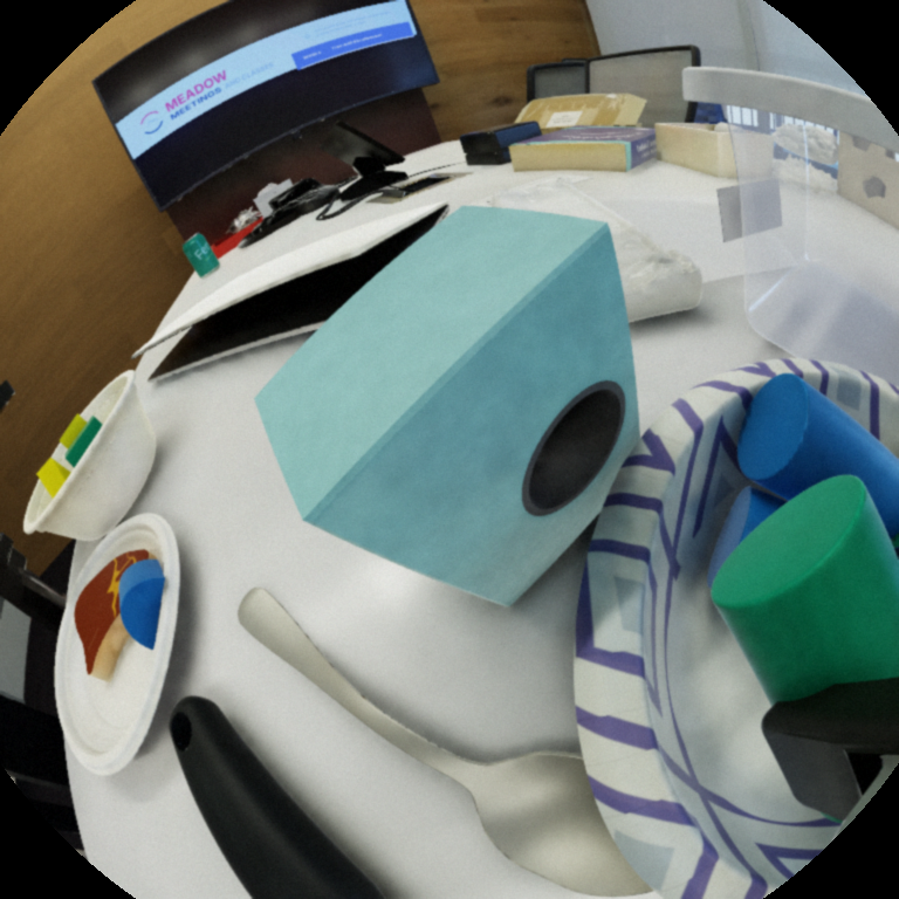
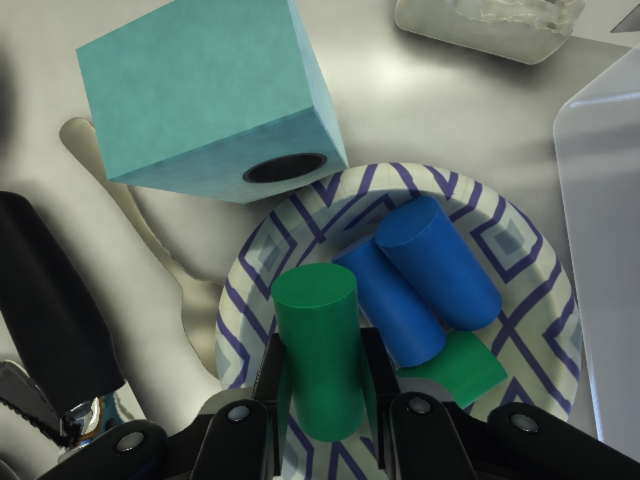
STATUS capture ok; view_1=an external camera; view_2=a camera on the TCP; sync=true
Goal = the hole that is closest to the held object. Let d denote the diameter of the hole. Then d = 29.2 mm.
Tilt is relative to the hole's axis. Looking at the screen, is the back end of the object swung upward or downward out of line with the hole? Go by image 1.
downward
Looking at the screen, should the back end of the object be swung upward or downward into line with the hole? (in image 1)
upward
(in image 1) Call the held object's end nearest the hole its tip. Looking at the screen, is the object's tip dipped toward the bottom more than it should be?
No
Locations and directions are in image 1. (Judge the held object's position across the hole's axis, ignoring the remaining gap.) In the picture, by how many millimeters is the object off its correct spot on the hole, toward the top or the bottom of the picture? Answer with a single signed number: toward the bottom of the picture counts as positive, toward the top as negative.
-9 mm
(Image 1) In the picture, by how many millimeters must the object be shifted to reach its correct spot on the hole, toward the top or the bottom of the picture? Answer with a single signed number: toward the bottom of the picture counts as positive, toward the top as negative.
+9 mm
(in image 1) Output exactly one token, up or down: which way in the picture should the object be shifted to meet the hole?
down
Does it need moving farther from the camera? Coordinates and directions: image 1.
Yes.
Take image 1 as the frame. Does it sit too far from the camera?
No.
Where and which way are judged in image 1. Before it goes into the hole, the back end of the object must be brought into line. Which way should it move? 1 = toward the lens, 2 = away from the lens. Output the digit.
1
